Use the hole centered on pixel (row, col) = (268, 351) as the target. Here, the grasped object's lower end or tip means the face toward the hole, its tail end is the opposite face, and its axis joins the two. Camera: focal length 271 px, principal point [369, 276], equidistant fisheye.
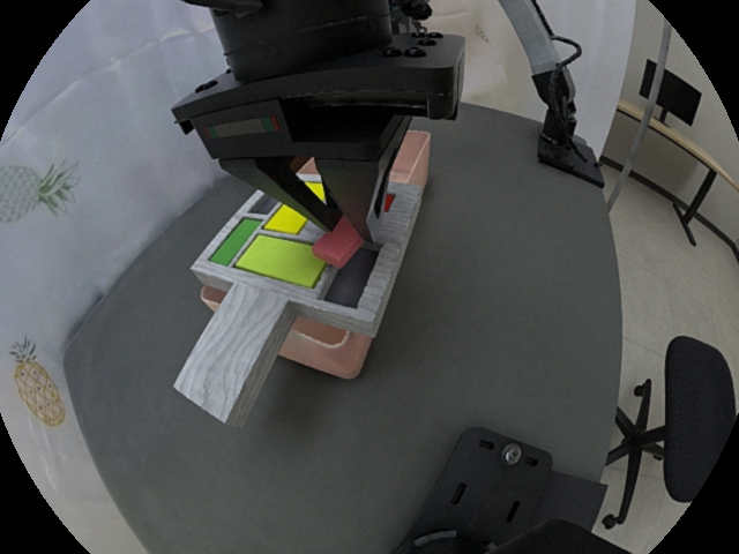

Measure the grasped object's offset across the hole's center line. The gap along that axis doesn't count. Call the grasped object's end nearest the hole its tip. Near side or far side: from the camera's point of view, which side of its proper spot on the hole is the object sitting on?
Far side

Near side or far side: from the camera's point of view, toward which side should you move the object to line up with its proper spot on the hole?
Near side

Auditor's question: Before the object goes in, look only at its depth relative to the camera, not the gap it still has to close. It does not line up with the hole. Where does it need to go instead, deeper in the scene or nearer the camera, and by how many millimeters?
Nearer the camera, 19 mm

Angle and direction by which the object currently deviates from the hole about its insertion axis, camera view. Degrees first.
14° clockwise

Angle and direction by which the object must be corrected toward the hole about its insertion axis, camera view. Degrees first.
14° counterclockwise

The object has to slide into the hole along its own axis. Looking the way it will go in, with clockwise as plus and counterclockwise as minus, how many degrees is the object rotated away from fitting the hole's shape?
+14°
